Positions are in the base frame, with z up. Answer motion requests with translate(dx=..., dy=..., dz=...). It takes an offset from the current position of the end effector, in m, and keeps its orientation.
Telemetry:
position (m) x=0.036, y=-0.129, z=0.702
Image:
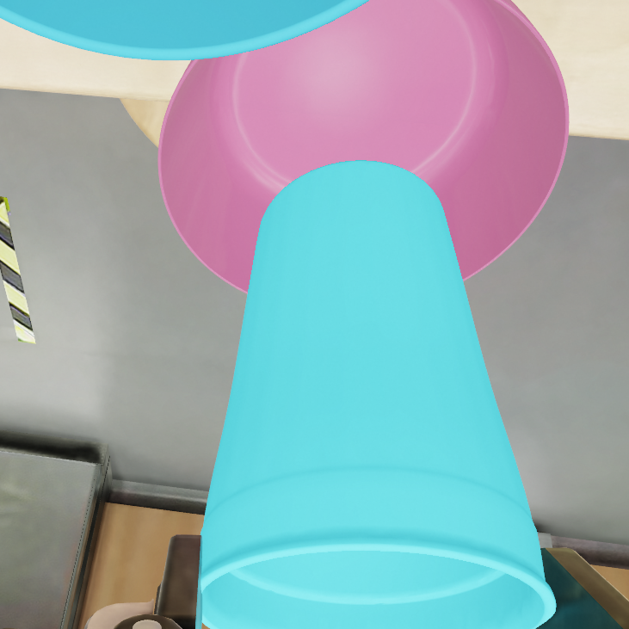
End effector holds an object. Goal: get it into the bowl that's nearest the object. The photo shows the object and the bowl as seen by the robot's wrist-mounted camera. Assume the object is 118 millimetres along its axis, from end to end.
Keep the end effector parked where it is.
translate(dx=0.000, dy=0.000, dz=0.000)
